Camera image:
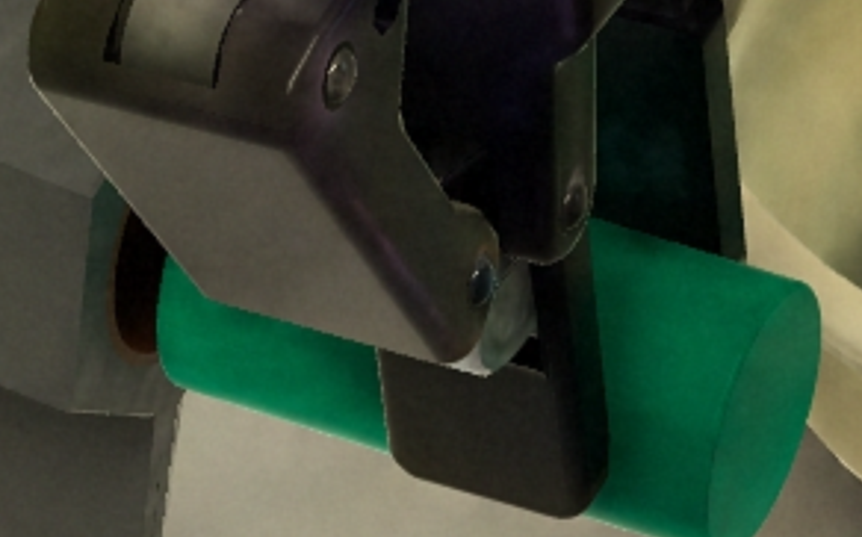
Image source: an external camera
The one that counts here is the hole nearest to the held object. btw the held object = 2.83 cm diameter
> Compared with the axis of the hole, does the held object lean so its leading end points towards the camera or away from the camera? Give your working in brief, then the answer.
If it were straight, the held object would be seen about 68° from end-on
It's seen about 69° from end-on
Its back end leans 69 - 68 = 1° away from the camera, so its leading end points towards the camera
Answer: towards
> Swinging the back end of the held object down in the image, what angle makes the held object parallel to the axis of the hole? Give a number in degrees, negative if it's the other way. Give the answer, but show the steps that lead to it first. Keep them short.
Leading end at (218, 251)
50 mm back along its center line: (676, 394)
If it were straight, that would be at (659, 427)
The difference has a component of 37.4 px up in the image
At about 10.26 px/mm, that's 37.4 / 10.26 = 3.6 mm
Its back end leans asin(3.6 / 50) = 4° that way, so its leading end points down in the image
Answer: 4
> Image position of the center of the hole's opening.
(193, 210)
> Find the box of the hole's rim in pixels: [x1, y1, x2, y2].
[114, 67, 270, 353]
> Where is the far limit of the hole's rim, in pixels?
(246, 232)
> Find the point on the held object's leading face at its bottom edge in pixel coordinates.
(175, 386)
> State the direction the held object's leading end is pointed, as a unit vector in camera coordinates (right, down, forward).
[-0.89, -0.29, 0.36]
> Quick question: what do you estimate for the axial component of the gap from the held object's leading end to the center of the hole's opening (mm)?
4.0 mm
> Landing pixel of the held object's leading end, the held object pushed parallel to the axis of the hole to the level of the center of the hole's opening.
(184, 237)
